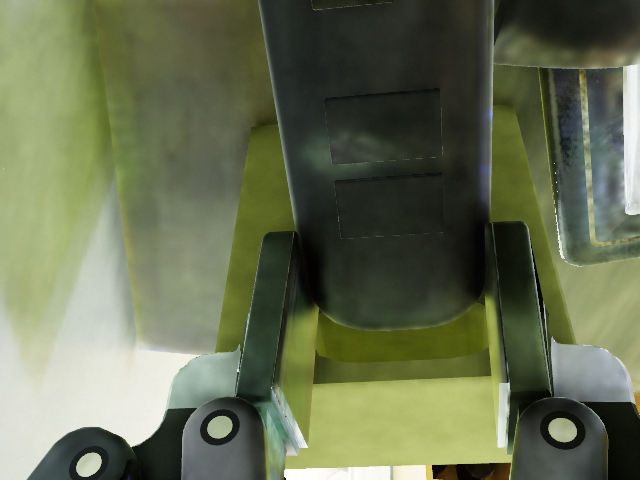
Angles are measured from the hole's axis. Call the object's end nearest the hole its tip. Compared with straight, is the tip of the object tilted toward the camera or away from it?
The tip is tilted 12° toward the camera.
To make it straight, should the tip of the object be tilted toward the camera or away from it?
The tip should be tilted 12° away from the camera.
